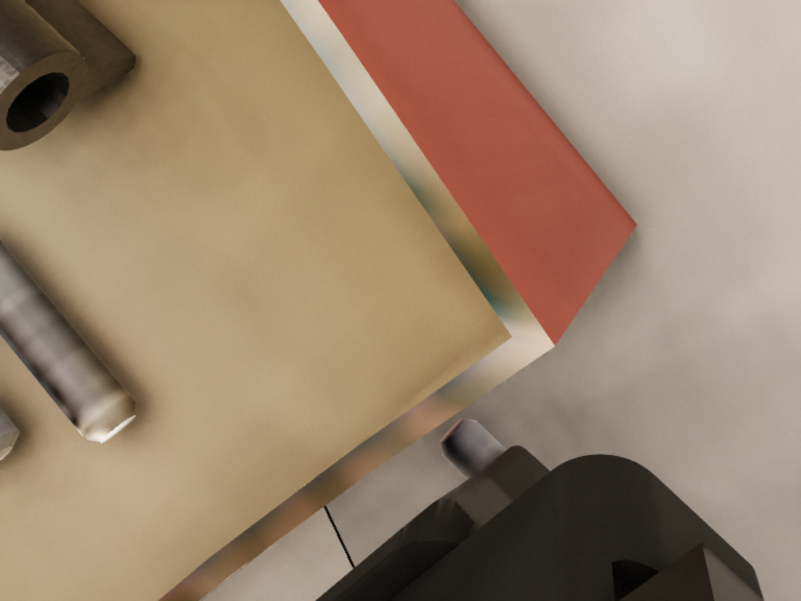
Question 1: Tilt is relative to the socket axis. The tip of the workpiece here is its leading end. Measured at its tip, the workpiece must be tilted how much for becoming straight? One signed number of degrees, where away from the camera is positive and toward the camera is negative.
+7.4°

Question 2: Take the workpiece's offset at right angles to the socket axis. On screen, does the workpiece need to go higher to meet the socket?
No

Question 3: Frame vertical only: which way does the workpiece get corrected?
Toward the bottom

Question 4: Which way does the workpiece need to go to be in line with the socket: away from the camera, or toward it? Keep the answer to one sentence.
It needs to go toward the camera.
